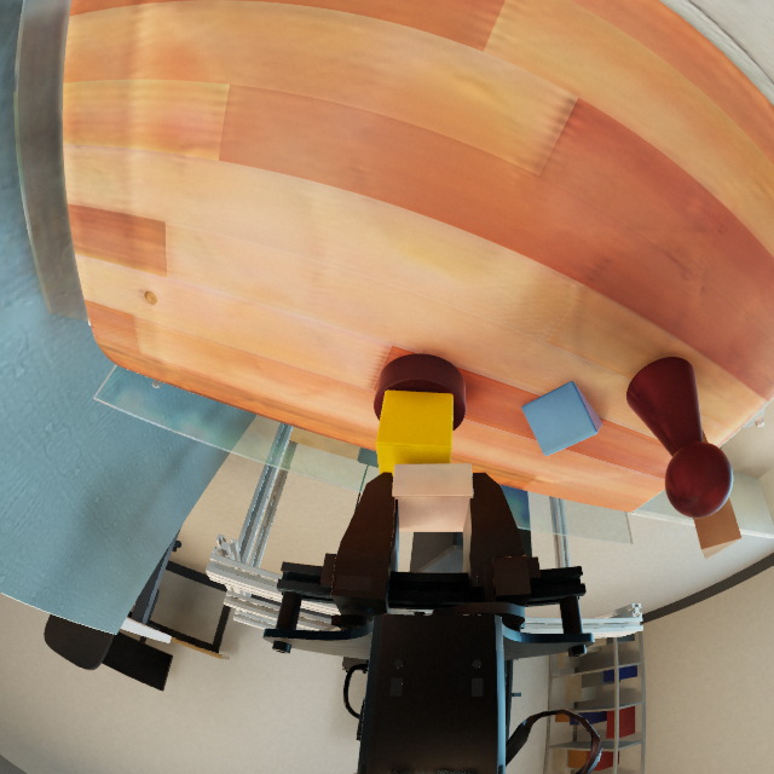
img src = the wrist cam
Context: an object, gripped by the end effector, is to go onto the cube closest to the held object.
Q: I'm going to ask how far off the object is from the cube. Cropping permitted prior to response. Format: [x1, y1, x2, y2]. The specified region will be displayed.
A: [300, 360, 530, 590]
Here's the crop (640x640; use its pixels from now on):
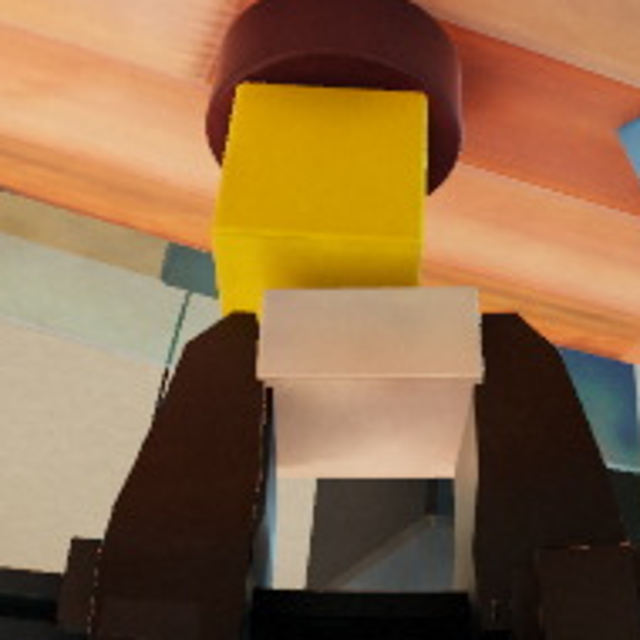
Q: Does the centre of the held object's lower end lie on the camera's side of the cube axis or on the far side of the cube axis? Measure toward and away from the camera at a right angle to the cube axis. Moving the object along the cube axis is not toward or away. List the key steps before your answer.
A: Leading end at (370, 345), cube at (316, 297)
Gap along the axis ≈ 4.6 mm
Pushed straight on, it lands at (371, 318)
Its miss has a component of 16.4 px away from the camera
Scale that way ≈ 3.75 px/mm
Offset = 16.4 / 3.75 = 4.4 mm
So: Far side
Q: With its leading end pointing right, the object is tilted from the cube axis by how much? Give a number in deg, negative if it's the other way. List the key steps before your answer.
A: Leading end at (370, 345)
10 mm back along its center line: (369, 406)
If it were straight, that would be at (365, 407)
The difference has a component of 4.1 px right
At about 7.34 px/mm, that's 4.1 / 7.34 = 0.6 mm
Its tail end leans asin(0.6 / 10) = 3° that way, so its leading end points left
So: -3
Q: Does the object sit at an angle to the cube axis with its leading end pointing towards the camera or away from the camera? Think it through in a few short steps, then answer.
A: Leading end at (370, 345)
10 mm back along its center line: (369, 406)
If it were straight, that would be at (365, 407)
The difference has a component of 1.8 px towards the camera
At about 3.34 px/mm, that's 1.8 / 3.34 = 0.5 mm
Its tail end leans asin(0.5 / 10) = 3° that way, so its leading end points away from the camera
So: Away
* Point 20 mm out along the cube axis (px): (302, 423)
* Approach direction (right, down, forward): [0.13, -0.71, 0.70]
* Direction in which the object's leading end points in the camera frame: [0.07, -0.67, 0.74]
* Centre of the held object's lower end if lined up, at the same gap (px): (313, 325)
